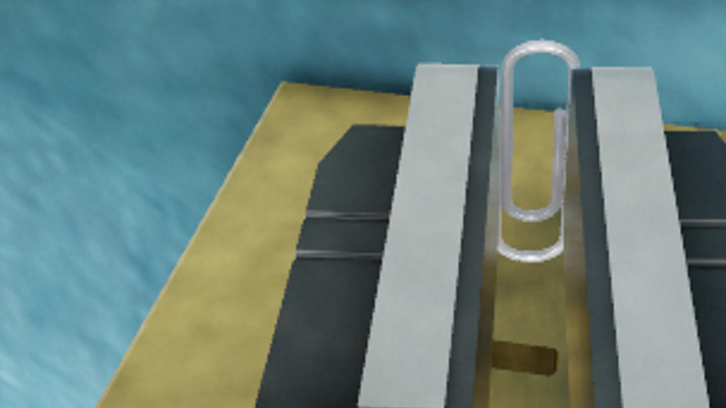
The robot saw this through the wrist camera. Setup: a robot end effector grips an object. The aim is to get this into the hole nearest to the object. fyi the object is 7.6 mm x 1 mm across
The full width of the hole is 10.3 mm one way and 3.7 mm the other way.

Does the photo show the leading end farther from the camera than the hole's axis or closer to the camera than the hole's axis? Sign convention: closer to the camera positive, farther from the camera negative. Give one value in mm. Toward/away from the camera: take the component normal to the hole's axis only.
-1.6
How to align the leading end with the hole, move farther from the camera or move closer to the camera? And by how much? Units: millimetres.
closer, 1.6 mm
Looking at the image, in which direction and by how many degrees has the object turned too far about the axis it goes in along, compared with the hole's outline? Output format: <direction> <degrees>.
counterclockwise 9.1
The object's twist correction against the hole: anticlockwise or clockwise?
The twist correction is clockwise.
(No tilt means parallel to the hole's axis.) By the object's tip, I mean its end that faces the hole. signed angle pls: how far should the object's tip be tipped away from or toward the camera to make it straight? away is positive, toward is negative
-9.8°
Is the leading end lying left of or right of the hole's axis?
right
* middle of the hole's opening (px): x=507, y=355
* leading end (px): x=529, y=260
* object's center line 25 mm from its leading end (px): x=534, y=76
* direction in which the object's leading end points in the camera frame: [-0.01, 0.74, 0.67]
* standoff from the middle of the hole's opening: 11.7 mm
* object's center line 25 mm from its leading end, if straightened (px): x=536, y=44
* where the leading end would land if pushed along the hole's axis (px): x=527, y=344
